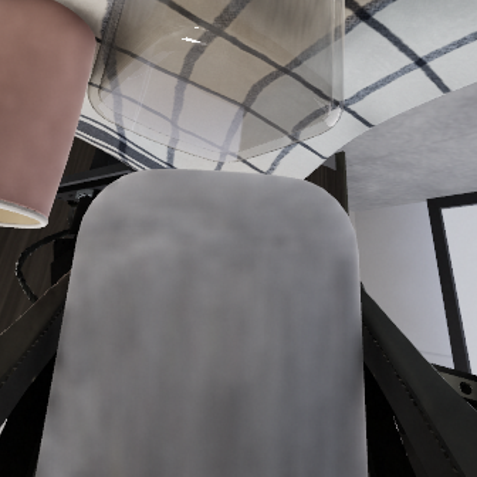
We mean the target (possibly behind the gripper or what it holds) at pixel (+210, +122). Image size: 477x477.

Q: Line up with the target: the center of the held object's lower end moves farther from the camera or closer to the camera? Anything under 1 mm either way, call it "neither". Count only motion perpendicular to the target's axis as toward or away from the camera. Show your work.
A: Leading end at (223, 174), target at (210, 122)
Gap along the axis ≈ 12.1 mm
Pushed straight on, it lands at (228, 132)
Its miss has a component of 8.0 px farther from the camera
Scale that way ≈ 1.61 px/mm
Offset = 8.0 / 1.61 = 5.0 mm
Answer: Closer
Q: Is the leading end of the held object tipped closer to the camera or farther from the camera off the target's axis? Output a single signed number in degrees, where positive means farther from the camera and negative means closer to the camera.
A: -16
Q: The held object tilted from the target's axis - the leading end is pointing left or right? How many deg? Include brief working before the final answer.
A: Leading end at (223, 174)
50 mm back along its center line: (209, 393)
If it were straight, that would be at (193, 421)
The difference has a component of 15.3 px right
At about 4.71 px/mm, that's 15.3 / 4.71 = 3.2 mm
Its back end leans asin(3.2 / 50) = 4° that way, so its leading end points left
Answer: 4 degrees left
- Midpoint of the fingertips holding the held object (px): (215, 289)
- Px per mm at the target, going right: 3.8
